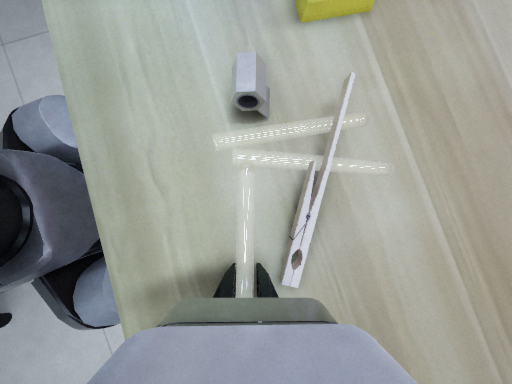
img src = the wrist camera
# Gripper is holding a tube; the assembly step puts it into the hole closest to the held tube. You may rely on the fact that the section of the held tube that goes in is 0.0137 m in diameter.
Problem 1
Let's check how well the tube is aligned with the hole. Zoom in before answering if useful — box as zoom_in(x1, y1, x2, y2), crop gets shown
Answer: zoom_in(150, 60, 320, 230)
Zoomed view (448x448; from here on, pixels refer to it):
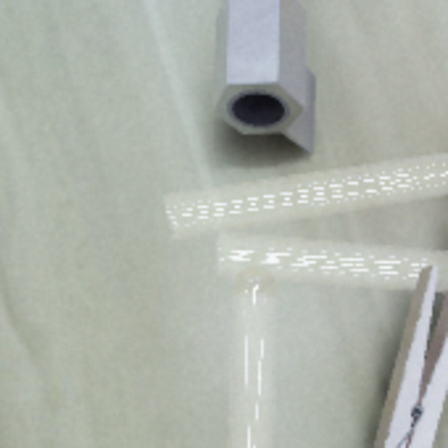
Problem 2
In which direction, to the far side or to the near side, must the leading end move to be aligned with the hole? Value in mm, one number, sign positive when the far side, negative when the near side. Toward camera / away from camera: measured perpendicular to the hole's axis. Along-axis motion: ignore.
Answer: -2.2
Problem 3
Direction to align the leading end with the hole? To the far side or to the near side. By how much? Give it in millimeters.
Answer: Near side, 2.2 mm
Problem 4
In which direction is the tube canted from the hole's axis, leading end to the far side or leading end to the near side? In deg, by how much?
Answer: Near side, 4°
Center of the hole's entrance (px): (258, 110)
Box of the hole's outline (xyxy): [232, 93, 284, 125]
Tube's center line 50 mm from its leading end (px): (251, 431)
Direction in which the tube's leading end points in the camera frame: [0.02, -1.00, 0.02]
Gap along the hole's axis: 48.3 mm
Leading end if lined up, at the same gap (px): (254, 264)
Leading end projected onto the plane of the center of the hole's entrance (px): (259, 115)
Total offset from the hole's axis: 2.2 mm
